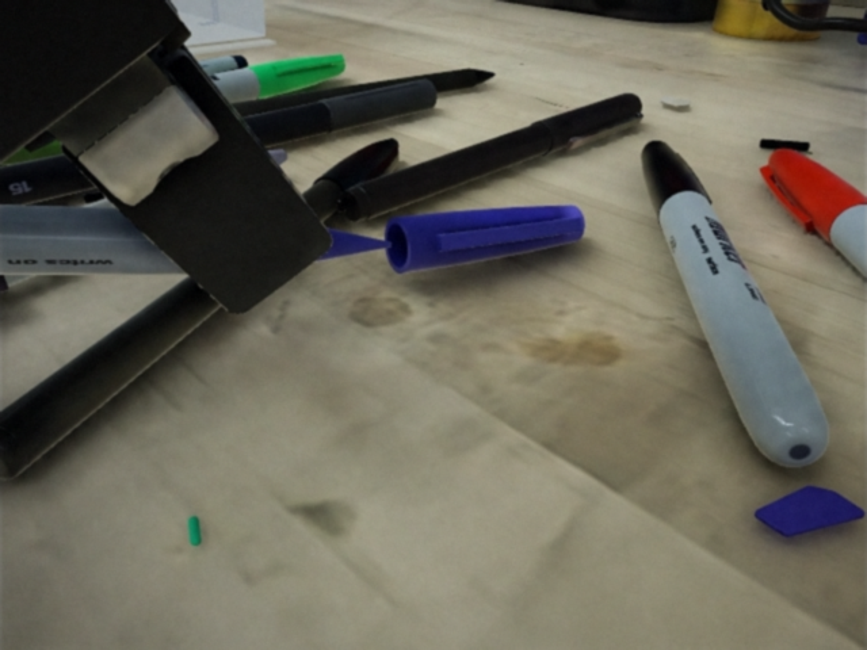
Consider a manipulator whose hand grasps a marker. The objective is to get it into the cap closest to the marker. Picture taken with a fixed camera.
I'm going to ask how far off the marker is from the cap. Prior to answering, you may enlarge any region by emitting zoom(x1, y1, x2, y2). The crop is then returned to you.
zoom(310, 160, 480, 330)
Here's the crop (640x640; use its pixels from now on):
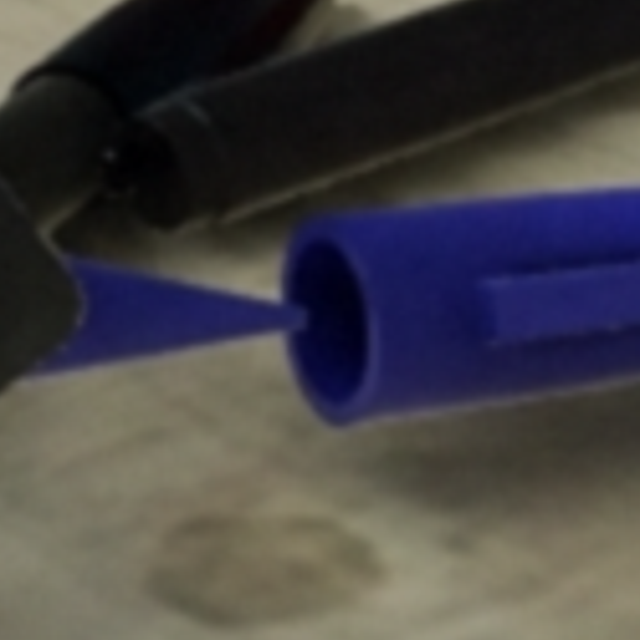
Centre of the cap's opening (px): (328, 322)
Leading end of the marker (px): (305, 318)
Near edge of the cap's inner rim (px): (367, 317)
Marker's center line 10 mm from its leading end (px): (122, 316)
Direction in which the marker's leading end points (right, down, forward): [0.90, -0.04, 0.43]
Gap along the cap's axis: 4.5 mm
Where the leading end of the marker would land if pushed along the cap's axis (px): (381, 308)
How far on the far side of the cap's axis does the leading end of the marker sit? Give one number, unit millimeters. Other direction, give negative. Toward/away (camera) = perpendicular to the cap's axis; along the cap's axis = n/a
-6.4
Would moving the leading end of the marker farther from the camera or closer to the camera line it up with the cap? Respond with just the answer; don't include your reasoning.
Farther
